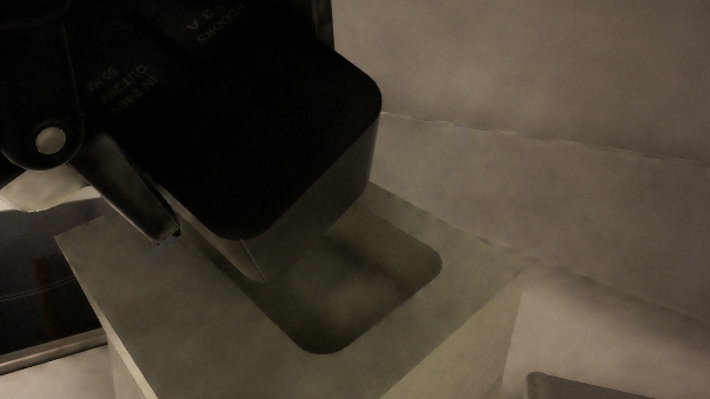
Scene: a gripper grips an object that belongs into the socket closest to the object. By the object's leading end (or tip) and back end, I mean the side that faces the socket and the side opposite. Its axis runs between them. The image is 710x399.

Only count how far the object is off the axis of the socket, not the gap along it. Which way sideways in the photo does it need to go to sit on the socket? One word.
right

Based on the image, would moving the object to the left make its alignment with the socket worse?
Yes

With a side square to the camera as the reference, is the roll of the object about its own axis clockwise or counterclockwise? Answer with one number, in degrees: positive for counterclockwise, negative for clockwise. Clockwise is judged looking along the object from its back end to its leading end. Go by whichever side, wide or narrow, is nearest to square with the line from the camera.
24

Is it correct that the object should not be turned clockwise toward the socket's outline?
No

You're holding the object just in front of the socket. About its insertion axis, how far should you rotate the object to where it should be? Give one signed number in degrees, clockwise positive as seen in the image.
+6°

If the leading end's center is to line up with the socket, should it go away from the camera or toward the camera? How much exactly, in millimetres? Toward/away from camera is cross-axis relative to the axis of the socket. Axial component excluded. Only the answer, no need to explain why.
Toward, 17.9 mm

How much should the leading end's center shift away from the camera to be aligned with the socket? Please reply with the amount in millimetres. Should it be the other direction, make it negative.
-17.9

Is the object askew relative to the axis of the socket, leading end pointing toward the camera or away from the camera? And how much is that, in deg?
Away, 33 deg
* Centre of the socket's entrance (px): (301, 240)
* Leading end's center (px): (232, 151)
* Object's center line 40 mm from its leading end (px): (196, 67)
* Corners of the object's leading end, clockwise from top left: (88, 129), (205, 34), (381, 174), (266, 296)
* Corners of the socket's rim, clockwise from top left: (170, 222), (291, 164), (456, 262), (319, 367)
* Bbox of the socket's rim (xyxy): [170, 164, 456, 367]
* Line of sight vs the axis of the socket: 50 deg
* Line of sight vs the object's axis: 30 deg
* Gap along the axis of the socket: 23.8 mm
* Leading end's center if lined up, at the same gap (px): (292, 173)
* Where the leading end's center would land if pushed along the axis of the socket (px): (246, 215)
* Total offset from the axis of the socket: 23.6 mm
